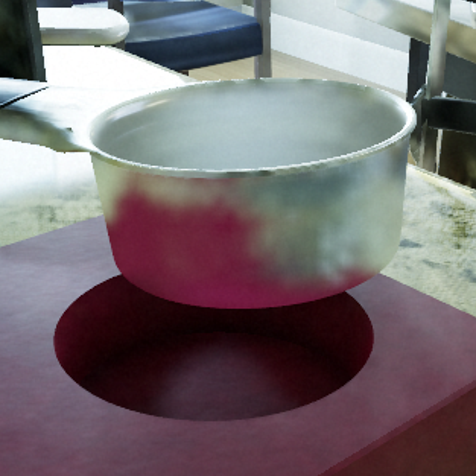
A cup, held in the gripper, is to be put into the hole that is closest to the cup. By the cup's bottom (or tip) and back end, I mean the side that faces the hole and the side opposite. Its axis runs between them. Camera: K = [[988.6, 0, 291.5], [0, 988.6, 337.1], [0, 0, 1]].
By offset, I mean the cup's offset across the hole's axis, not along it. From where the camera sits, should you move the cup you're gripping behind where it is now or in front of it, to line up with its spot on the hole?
In front
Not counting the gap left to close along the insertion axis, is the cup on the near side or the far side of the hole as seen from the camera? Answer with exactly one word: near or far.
far
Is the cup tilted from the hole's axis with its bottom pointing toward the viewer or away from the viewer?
toward
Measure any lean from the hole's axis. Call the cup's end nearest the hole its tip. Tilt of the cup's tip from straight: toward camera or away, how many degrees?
Toward, 3°
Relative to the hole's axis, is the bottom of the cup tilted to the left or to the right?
right
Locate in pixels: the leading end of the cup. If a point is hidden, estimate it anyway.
[257, 250]
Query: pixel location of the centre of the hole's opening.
[215, 328]
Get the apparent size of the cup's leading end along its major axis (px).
282 px
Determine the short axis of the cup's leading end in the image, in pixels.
111 px
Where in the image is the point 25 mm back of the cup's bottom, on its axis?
[249, 121]
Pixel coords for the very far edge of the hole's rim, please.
[217, 257]
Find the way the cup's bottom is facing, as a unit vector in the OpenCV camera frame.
[0.04, 0.88, 0.47]
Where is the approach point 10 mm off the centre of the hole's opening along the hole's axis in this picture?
[214, 279]
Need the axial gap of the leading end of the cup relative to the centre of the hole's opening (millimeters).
8.0 mm
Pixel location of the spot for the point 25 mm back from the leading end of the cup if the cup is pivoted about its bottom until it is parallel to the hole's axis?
[258, 123]
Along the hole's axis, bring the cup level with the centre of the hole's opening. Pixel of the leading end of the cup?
[257, 287]
